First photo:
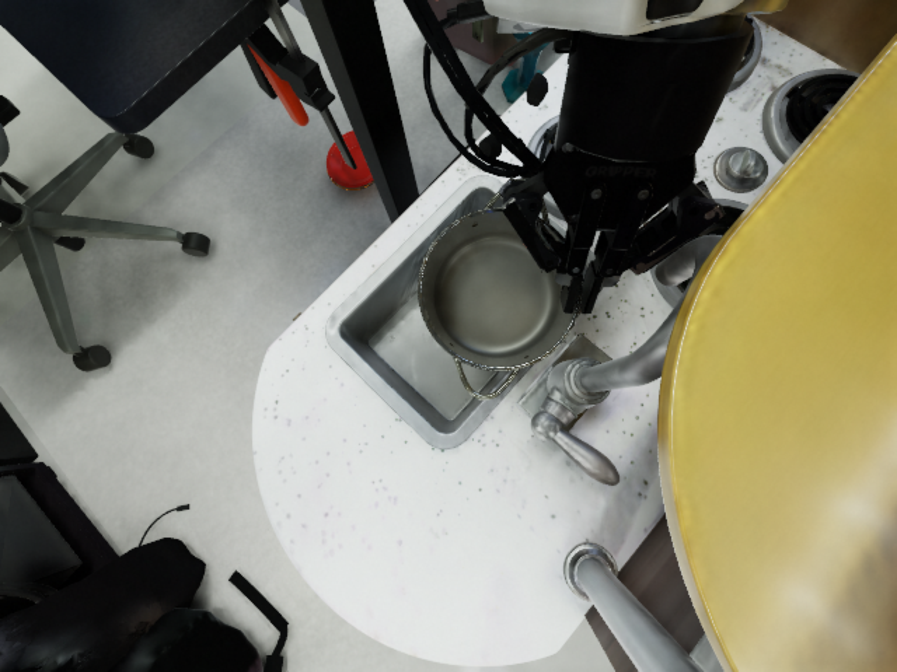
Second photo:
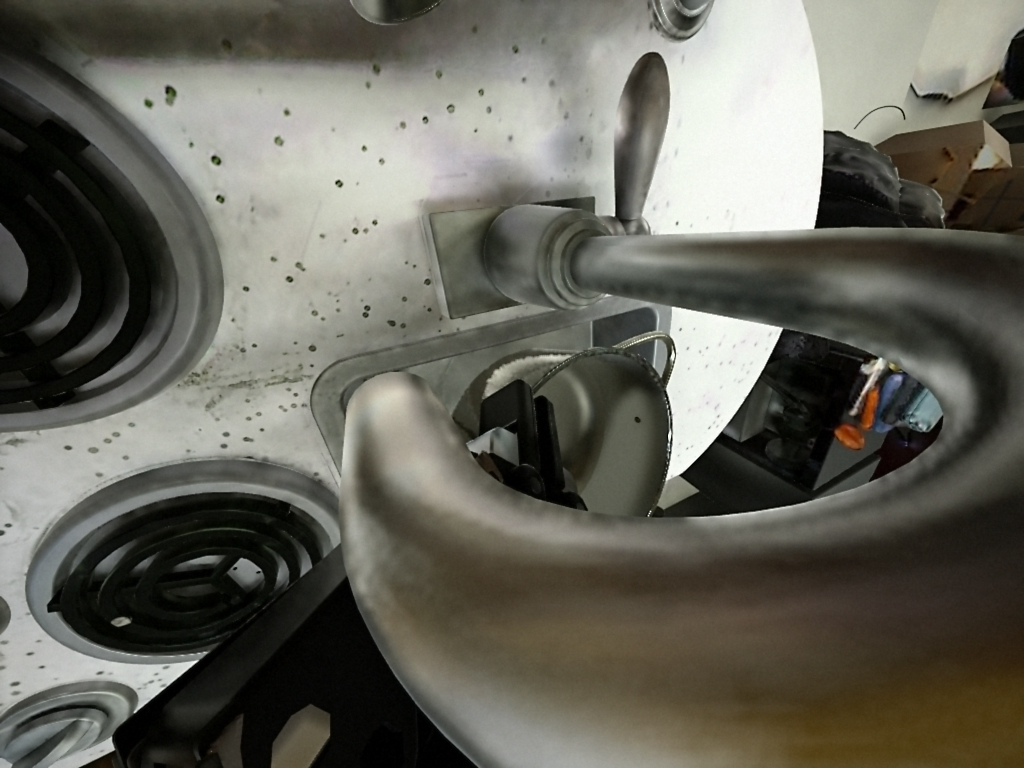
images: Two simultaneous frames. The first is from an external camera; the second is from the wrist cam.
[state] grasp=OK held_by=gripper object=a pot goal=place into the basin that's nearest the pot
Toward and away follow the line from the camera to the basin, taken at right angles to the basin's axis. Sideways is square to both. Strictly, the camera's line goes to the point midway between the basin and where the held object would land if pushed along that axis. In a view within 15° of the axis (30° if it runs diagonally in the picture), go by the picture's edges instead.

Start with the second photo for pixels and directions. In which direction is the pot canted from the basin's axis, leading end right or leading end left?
Left

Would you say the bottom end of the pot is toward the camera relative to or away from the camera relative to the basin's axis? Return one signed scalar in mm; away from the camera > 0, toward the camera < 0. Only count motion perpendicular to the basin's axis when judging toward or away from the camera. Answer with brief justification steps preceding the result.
The second photo: leading end at (522, 438), basin at (534, 438)
The first photo: leading end at (495, 295), basin at (465, 302)
Let g be the gap along the axis, d the offset away from the second photo's camera, and s the offset to the right in the second photo
s ≈ -6.1 mm
In the second photo it looks -4.5 mm out along the axis: 0.69 g + 0.73 d + 0.01 s = -4.5
In the first photo it looks 29.1 mm across the axis (right is positive): -0.95 d - 0.31 s = 29.1
Solving: g = 23.9 mm, d = -28.6 mm
So: -28.6

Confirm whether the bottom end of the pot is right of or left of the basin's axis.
Left

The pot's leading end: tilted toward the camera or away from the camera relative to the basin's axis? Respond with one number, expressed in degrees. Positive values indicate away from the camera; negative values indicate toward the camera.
3
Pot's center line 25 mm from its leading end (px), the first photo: (496, 293)
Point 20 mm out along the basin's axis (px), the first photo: (464, 295)
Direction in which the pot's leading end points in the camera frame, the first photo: [0.08, -0.03, 1.00]
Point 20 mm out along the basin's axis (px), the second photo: (547, 453)
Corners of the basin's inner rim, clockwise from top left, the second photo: (332, 386), (660, 302), (643, 466), (408, 573)
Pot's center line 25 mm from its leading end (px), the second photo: (547, 453)
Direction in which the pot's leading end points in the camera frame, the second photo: [-0.55, -0.19, 0.82]
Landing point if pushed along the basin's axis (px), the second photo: (508, 421)
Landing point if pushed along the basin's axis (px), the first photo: (493, 303)
